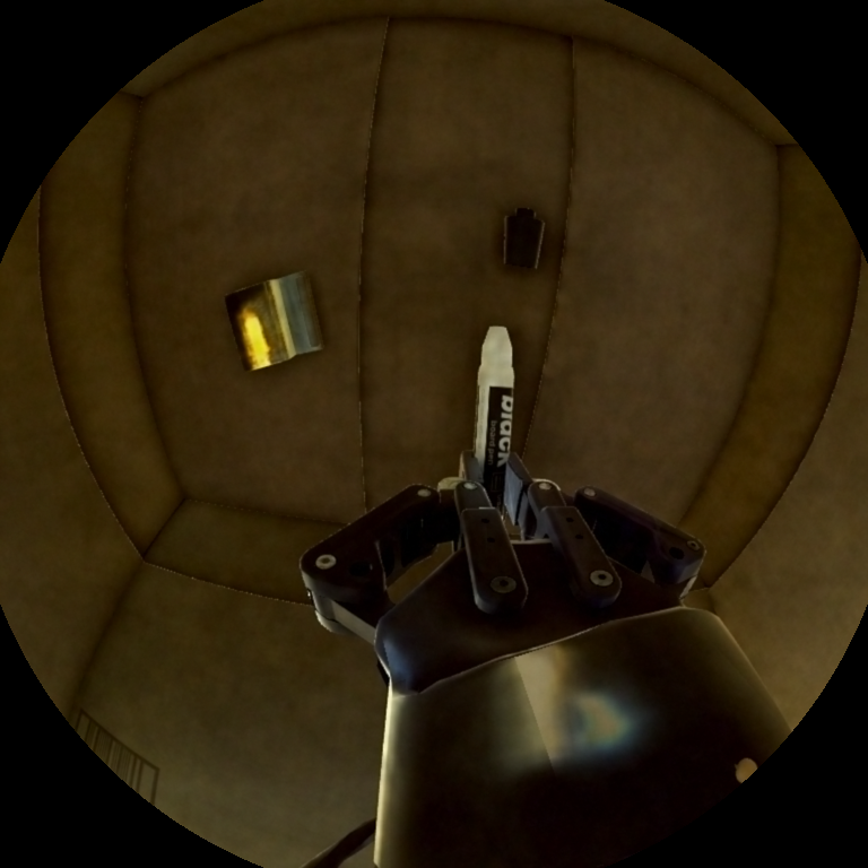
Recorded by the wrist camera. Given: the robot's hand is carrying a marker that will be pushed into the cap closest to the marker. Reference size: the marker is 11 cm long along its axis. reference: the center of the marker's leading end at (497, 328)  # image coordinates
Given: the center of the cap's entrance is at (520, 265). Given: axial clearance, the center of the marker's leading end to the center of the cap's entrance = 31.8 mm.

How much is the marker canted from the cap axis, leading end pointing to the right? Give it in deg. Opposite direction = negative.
-6
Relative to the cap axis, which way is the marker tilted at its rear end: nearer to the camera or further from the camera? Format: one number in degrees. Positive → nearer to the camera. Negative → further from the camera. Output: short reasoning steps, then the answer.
If it were straight, the marker would be seen about 100° from end-on
It's seen about 79° from end-on
Its rear end leans 100 - 79 = 21° nearer to the camera, so its leading end points further from the camera
Answer: 21
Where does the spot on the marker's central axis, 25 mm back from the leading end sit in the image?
(495, 379)
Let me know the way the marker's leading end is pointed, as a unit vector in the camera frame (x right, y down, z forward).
[0.04, -0.99, -0.15]
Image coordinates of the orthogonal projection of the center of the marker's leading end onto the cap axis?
(512, 329)
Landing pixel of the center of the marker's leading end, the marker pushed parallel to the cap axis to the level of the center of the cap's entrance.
(505, 263)
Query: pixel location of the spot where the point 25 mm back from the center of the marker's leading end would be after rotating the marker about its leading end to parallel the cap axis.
(491, 376)
